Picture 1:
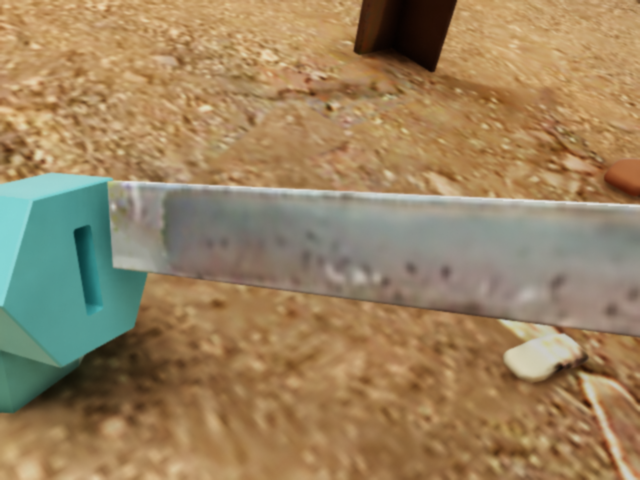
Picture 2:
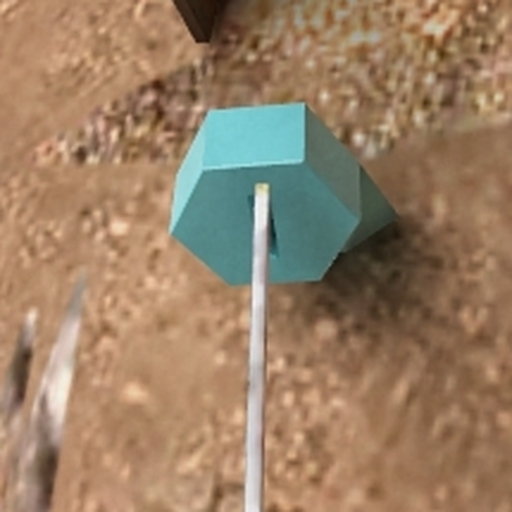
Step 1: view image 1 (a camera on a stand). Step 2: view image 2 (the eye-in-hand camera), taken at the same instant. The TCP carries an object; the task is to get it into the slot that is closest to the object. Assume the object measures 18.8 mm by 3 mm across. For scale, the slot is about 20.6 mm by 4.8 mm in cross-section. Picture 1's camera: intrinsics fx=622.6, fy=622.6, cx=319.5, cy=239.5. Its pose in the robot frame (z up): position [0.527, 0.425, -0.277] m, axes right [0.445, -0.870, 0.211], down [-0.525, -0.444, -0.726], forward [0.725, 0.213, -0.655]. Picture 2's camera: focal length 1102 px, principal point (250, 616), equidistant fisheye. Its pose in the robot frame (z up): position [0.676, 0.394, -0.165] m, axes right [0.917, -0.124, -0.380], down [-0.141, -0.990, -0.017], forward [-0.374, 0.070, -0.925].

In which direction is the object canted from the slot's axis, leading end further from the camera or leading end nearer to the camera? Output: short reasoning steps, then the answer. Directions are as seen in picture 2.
Leading end at (262, 216)
50 mm back along its center line: (257, 393)
If it were straight, that would be at (253, 398)
The difference has a component of 4.8 px nearer to the camera
At about 3.27 px/mm, that's 4.8 / 3.27 = 1.5 mm
Its tail end leans asin(1.5 / 50) = 2° that way, so its leading end points further from the camera
So: Further

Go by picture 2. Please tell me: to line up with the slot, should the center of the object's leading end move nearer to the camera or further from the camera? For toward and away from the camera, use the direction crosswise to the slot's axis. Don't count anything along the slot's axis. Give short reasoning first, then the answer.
Picture 2: leading end at (262, 216), slot at (264, 227)
Picture 1: leading end at (114, 224), slot at (88, 270)
Let g be the gap along the axis, d the offset away from picture 2's camera, and s the offset to the right in picture 2
s ≈ -0.5 mm
In picture 2 it looks -2.4 mm out along the axis: 0.69 g + 0.73 d = -2.4
In picture 1 it looks -10.7 mm across the axis (down is positive): 0.95 d - 0.3 s = -10.7
Solving: g = 8.6 mm, d = -11.4 mm
So: Further

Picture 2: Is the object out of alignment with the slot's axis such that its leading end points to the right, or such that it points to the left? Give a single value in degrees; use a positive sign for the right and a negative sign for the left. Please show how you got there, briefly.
Leading end at (262, 216)
50 mm back along its center line: (257, 393)
If it were straight, that would be at (253, 398)
The difference has a component of 4.3 px to the right
At about 5.38 px/mm, that's 4.3 / 5.38 = 0.8 mm
Its tail end leans asin(0.8 / 50) = 1° that way, so its leading end points to the left
So: -1

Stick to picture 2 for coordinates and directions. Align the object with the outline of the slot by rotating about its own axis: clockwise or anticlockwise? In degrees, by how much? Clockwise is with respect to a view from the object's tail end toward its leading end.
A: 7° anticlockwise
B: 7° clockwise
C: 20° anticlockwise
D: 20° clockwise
A
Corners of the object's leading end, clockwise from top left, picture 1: (106, 181), (116, 180), (121, 265), (111, 268)
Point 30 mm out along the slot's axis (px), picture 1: (193, 290)
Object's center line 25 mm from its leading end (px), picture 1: (207, 232)
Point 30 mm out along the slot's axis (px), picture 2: (259, 324)
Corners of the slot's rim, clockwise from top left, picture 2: (247, 195), (268, 193), (280, 258), (259, 259)
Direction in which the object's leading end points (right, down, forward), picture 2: [0.03, -0.88, 0.47]
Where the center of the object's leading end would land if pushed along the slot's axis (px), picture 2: (263, 190)
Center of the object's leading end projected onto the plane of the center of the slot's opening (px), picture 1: (86, 220)
